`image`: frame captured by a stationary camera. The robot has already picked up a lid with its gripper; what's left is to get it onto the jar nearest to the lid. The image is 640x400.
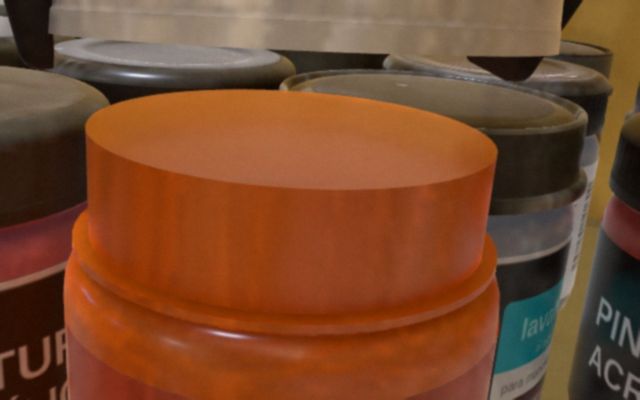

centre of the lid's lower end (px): (304, 40)
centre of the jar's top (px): (294, 127)
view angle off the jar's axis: 77°
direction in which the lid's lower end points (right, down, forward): [-0.04, 0.97, 0.24]
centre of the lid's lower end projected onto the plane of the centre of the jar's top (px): (298, 127)
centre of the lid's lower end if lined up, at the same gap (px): (299, 40)
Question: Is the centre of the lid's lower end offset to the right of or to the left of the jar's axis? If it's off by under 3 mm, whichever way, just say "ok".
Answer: ok
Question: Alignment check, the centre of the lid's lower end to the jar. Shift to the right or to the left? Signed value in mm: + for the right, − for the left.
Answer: -0.6
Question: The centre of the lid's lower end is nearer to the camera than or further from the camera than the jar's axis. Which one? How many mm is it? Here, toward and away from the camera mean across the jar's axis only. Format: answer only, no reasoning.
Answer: 0.1 mm further
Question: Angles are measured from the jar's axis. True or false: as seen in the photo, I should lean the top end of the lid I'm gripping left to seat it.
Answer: False
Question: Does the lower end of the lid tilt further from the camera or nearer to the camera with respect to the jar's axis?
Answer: nearer
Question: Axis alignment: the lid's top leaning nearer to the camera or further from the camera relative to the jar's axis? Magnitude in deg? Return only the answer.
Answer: 5° further
